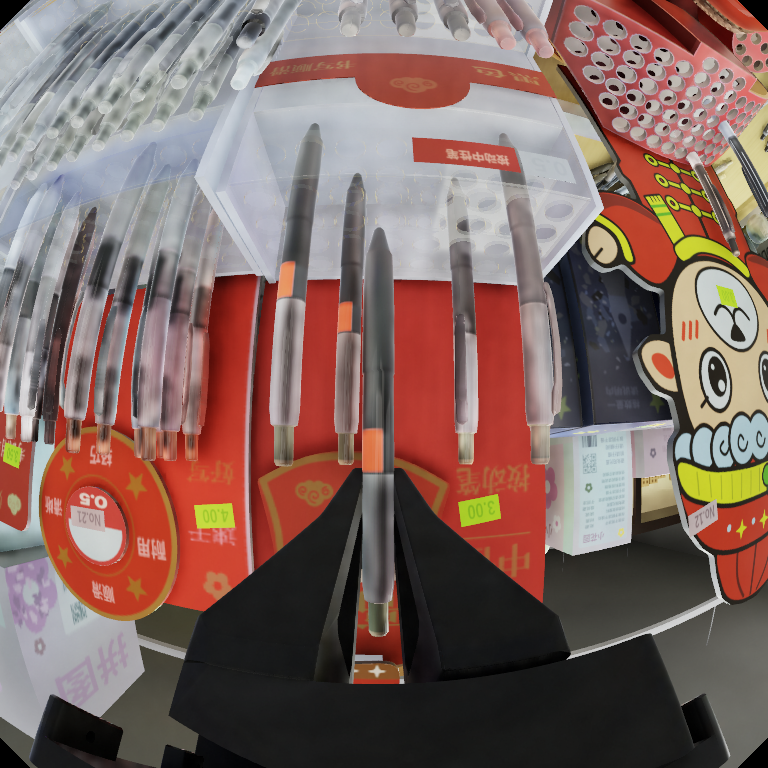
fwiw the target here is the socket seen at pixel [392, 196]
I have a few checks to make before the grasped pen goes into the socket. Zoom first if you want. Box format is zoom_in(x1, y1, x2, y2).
zoom_in(300, 140, 480, 320)
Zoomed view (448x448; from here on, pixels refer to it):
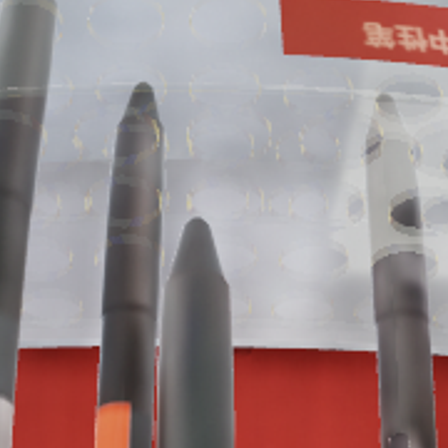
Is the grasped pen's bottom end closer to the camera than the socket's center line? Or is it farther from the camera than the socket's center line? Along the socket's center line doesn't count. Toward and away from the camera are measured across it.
farther
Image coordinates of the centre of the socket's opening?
(229, 140)
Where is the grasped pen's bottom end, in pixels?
(196, 221)
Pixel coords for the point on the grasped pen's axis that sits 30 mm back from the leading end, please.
(195, 388)
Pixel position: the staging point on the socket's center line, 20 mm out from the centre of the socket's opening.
(231, 242)
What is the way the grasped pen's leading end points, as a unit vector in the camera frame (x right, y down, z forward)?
[0.00, -0.97, 0.24]
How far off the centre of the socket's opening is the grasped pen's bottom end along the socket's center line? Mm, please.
9.3 mm
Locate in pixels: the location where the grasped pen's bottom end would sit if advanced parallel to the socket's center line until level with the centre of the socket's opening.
(197, 176)
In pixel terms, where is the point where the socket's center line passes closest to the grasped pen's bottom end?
(230, 185)
